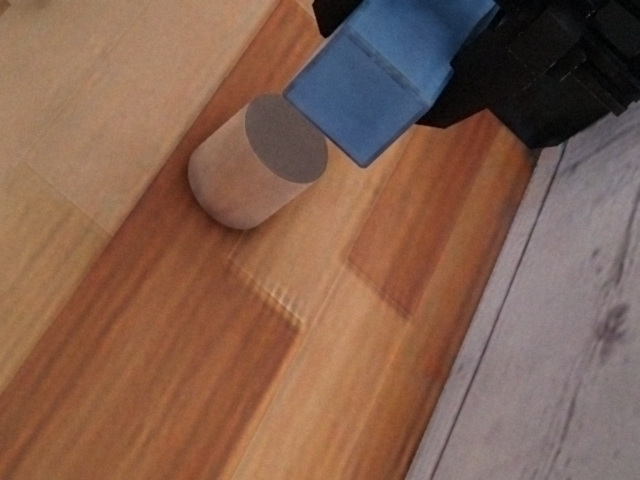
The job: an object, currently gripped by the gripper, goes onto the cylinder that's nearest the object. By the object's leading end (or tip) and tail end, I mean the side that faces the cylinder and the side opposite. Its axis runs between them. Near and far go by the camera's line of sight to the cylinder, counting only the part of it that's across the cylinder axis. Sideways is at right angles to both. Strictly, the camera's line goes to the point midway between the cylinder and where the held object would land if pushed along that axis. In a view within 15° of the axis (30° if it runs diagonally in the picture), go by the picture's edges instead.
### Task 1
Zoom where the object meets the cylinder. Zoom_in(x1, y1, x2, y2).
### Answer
zoom_in(190, 0, 530, 340)
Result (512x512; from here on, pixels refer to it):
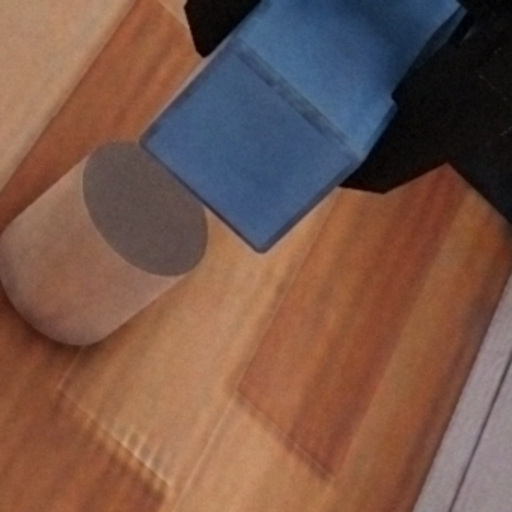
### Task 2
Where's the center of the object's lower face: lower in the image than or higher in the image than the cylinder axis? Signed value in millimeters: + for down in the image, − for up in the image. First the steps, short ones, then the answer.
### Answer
Leading end at (263, 113), cylinder at (146, 207)
Gap along the axis ≈ 34.7 mm
Pushed straight on, it lands at (147, 208)
Its miss has a component of 1.5 px down in the image
Scale that way ≈ 5.5 px/mm
Offset = 1.5 / 5.5 = 0.3 mm
Answer: +0.3
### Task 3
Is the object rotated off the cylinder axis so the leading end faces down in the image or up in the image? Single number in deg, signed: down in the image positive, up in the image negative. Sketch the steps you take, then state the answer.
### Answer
Leading end at (263, 113)
20 mm back along its center line: (332, 45)
If it were straight, that would be at (336, 53)
The difference has a component of 9.7 px up in the image
At about 6.04 px/mm, that's 9.7 / 6.04 = 1.6 mm
Its tail end leans asin(1.6 / 20) = 5° that way, so its leading end points down in the image
Answer: +5
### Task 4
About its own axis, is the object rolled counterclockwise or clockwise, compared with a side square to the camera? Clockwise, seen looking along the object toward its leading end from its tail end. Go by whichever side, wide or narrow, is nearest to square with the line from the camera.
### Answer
counterclockwise
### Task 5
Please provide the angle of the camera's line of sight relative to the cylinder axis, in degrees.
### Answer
48
